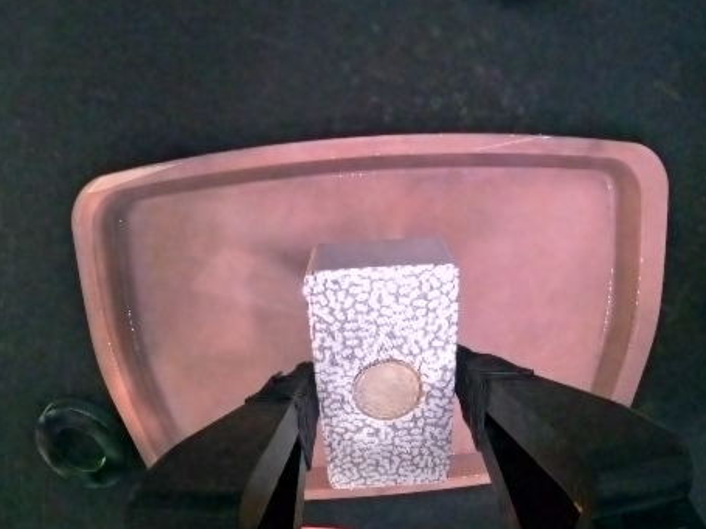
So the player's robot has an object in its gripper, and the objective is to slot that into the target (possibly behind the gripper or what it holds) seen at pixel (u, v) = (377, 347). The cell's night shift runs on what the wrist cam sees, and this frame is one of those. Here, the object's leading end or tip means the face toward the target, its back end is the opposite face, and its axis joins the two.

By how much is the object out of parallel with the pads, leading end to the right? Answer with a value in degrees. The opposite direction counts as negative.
0.5
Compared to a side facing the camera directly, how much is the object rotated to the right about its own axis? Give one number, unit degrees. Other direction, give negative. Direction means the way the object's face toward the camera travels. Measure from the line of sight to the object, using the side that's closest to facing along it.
3.7
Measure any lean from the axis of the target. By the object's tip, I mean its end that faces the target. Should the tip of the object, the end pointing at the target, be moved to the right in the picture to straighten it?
No
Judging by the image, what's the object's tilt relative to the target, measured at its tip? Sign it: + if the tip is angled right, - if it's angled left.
1.6°
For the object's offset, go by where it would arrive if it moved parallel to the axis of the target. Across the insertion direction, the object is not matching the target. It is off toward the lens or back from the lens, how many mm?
Toward the lens, 16 mm.
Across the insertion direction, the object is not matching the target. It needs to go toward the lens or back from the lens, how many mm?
Back from the lens, 16 mm.
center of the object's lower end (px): (382, 352)
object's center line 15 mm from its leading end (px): (385, 380)
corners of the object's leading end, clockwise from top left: (311, 243), (444, 236), (439, 439), (332, 446)
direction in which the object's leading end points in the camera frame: [-0.03, -0.48, 0.87]
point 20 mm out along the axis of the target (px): (381, 376)
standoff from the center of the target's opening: 3.1 cm
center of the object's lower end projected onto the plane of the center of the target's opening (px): (375, 308)
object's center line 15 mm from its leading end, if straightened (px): (387, 380)
